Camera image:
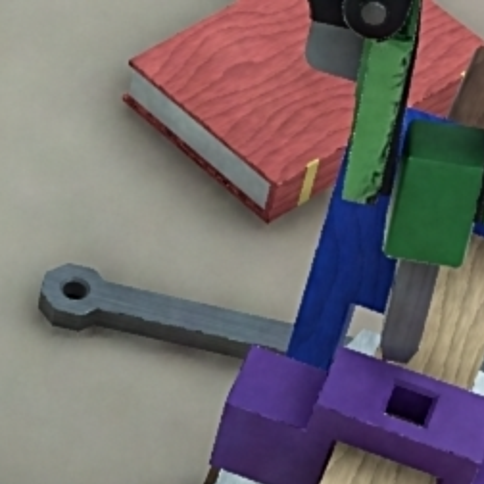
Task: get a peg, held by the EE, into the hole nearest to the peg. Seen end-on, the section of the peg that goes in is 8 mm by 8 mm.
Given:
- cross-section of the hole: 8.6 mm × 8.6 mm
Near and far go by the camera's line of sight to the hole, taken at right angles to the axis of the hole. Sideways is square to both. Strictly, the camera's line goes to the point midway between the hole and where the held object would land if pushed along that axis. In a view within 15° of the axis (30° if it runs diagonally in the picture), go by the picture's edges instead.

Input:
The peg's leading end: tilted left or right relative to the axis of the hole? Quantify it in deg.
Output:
5° right
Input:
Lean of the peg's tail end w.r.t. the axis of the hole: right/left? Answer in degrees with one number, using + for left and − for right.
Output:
5
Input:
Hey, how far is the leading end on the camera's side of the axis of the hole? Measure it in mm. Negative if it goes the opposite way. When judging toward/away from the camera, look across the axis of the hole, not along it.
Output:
-8.0
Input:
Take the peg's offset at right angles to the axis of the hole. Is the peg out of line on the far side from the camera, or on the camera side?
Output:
On the far side from the camera, 8.0 mm.
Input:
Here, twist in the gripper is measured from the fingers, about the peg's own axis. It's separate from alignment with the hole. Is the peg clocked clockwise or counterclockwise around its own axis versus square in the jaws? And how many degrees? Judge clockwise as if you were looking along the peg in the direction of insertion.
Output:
5° counterclockwise
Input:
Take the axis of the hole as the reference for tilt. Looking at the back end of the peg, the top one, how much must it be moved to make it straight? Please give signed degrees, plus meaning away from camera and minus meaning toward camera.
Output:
-11°
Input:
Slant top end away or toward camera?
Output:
toward
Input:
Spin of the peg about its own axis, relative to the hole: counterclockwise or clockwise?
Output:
Counterclockwise
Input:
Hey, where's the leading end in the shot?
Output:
(395, 355)
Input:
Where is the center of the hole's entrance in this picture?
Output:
(409, 402)
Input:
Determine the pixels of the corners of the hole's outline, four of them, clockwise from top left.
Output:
(394, 379), (437, 394), (424, 426), (381, 410)
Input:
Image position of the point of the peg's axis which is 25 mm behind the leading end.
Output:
(420, 256)
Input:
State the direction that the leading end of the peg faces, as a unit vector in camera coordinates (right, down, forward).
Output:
[-0.05, 0.72, 0.69]
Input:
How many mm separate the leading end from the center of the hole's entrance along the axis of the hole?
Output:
3.6 mm
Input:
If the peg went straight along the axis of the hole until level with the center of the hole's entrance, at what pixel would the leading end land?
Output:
(391, 367)
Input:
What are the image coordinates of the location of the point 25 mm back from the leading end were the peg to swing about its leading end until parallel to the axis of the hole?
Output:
(424, 273)
